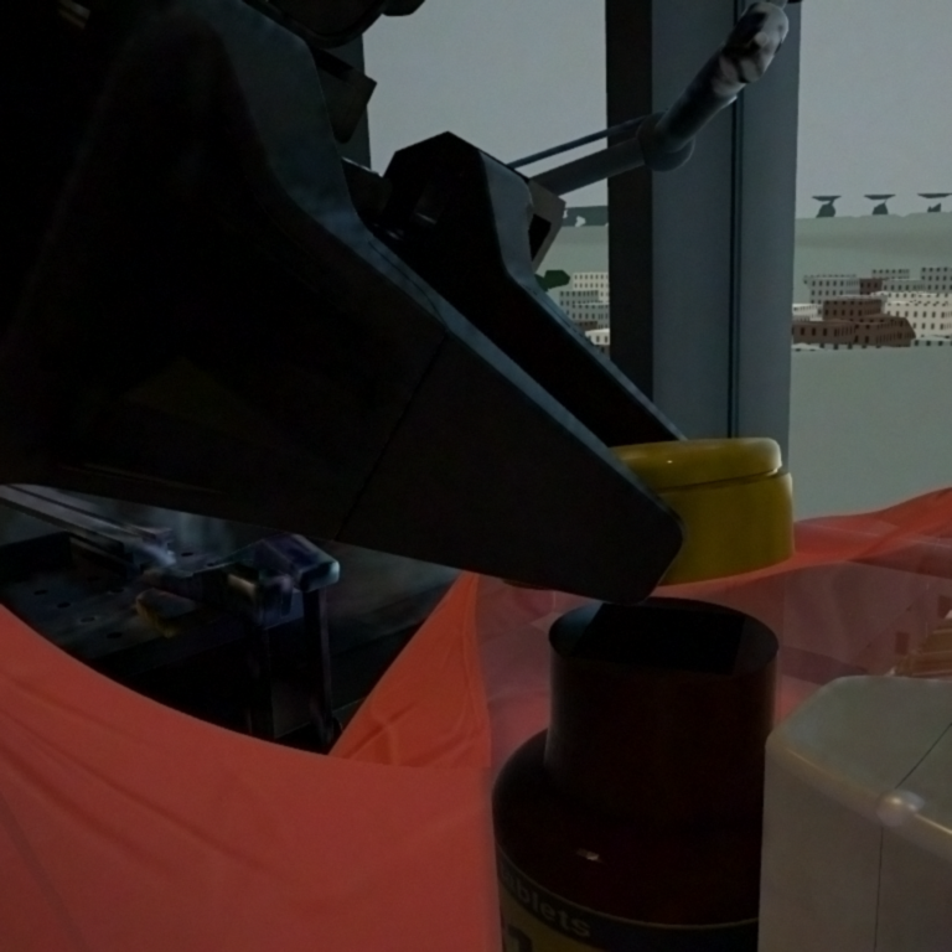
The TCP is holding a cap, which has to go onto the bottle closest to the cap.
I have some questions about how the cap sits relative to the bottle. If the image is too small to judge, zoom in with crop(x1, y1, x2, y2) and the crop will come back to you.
crop(370, 350, 810, 790)
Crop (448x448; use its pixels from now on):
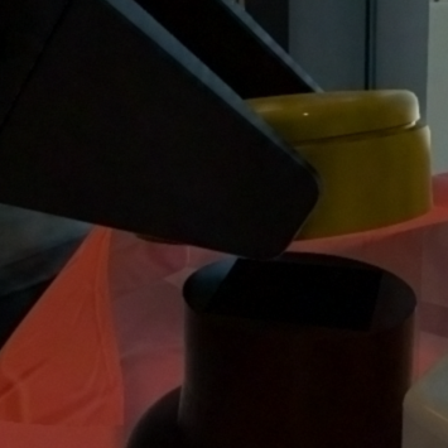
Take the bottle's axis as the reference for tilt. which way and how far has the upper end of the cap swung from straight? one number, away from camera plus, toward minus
+9°
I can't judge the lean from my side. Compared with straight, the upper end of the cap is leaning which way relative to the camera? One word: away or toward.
away
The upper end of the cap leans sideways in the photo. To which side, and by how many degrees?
Left, 7°
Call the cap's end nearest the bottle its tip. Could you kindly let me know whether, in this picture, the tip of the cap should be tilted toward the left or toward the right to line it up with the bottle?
The tip should be tilted toward the left.
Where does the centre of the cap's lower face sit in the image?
(278, 215)
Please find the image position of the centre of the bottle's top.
(296, 290)
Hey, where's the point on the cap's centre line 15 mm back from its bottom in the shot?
(266, 105)
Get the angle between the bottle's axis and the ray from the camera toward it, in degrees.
68°
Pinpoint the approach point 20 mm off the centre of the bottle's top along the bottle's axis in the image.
(298, 147)
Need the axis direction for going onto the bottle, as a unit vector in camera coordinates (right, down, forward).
[0.03, 0.98, 0.21]
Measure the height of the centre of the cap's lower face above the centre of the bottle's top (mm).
10.5 mm
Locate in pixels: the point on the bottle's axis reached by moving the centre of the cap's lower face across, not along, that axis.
(297, 216)
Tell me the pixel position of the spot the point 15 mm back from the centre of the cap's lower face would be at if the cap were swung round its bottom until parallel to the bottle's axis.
(279, 106)
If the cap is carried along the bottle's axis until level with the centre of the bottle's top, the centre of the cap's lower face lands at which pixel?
(278, 289)
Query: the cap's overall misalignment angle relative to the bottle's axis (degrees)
11°
